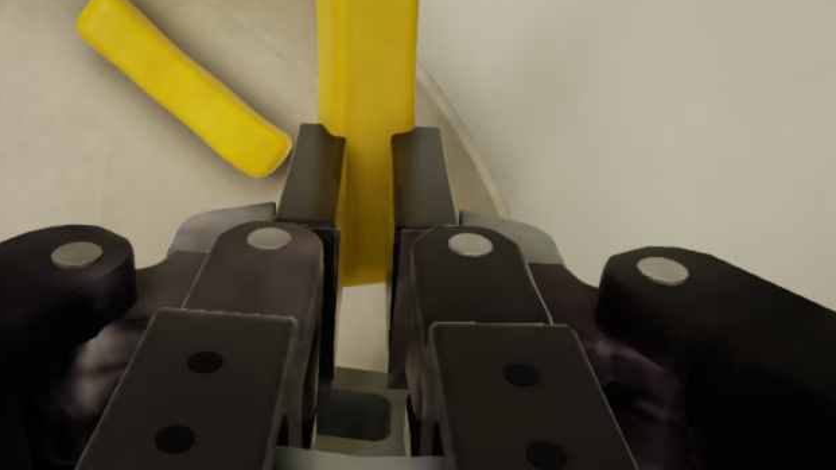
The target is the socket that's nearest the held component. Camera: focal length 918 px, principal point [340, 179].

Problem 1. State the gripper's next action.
Tilt the held component's back end 7° to the right and 6° toward the viewer, pivoting on its leading end. Roll it 21° clockwise, as seen from its back end. Shift the held component 0.23 cm to the right and 0.34 cm away from the viewer. Then push it straight in.
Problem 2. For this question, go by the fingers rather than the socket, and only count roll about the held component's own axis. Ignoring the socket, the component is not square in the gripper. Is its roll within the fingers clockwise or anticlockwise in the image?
Anticlockwise
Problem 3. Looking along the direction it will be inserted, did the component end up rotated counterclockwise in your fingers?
Yes
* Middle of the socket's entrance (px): [349, 413]
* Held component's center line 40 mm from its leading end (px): [366, 21]
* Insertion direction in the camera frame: [-0.13, 0.90, 0.42]
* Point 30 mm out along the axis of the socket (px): [375, 263]
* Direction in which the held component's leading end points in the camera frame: [-0.02, 0.95, 0.31]
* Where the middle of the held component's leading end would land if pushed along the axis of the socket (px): [334, 424]
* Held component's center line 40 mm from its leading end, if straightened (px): [397, 30]
